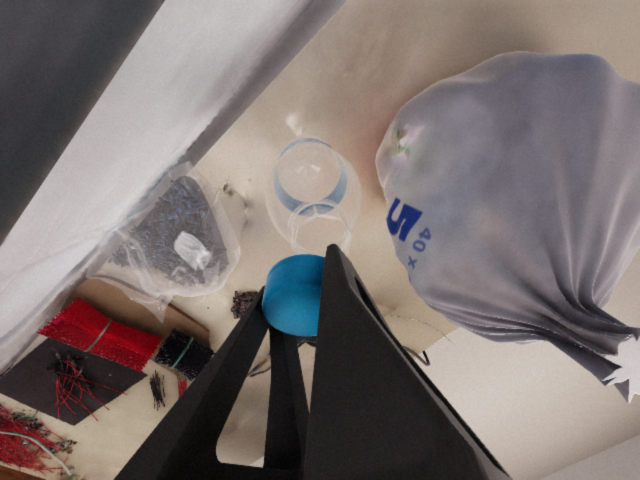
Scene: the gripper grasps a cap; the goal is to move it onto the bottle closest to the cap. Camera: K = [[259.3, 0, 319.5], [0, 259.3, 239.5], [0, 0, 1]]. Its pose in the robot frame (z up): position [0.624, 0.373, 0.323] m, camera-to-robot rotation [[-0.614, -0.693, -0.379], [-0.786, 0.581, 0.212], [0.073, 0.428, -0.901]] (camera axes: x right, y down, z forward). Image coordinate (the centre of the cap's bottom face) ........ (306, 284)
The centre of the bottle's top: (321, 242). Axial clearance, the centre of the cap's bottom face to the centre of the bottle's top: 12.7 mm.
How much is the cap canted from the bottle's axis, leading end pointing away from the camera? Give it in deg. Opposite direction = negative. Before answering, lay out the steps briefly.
Leading end at (306, 284)
10 mm back along its center line: (306, 303)
If it were straight, that would be at (307, 299)
The difference has a component of 4.1 px farther from the camera
At about 2.13 px/mm, that's 4.1 / 2.13 = 1.9 mm
Its tail end leans asin(1.9 / 10) = 11° that way, so its leading end points closer to the camera
So: -11
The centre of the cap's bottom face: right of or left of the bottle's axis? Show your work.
Leading end at (306, 284), bottle at (321, 242)
Gap along the axis ≈ 12.7 mm
Pushed straight on, it lands at (306, 267)
Its miss has a component of 18.5 px left
Scale that way ≈ 2.26 px/mm
Offset = 18.5 / 2.26 = 8.2 mm
So: Left
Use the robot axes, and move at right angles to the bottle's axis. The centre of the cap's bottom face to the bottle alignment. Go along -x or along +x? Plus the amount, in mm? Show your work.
Move right ≈ 8.2 mm, along [-0.55, -0.84, 0.00]
Move farther from the camera ≈ -11.9 mm, along [-0.84, 0.55, 0.00]
x: 8.2 × -0.55 + -11.9 × -0.84 = 5.5 mm
So: +x, 5.5 mm
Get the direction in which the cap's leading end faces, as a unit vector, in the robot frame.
[0.12, -0.17, -0.98]
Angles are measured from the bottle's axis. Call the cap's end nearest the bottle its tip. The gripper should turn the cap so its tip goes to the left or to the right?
So the tip goes to the left.
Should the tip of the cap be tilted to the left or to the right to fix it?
The tip should be tilted to the left.
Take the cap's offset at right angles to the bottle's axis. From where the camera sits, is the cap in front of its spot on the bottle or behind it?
behind
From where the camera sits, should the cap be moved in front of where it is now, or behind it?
in front
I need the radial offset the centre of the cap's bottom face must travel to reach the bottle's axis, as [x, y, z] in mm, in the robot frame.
[5.5, -13.4, 0.0]
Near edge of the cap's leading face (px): (301, 253)
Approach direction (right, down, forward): [-0.07, -0.43, 0.90]
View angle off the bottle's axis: 26°
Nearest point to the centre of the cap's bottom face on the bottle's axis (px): (324, 256)
